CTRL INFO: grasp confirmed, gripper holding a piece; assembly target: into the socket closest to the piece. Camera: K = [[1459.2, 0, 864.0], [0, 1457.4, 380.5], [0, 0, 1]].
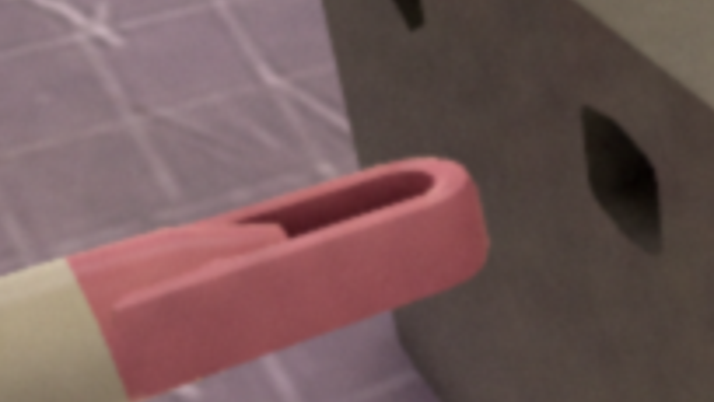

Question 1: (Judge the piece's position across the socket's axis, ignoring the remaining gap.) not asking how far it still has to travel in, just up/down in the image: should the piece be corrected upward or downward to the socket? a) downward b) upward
a
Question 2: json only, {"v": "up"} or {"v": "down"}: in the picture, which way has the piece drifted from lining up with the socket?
{"v": "up"}
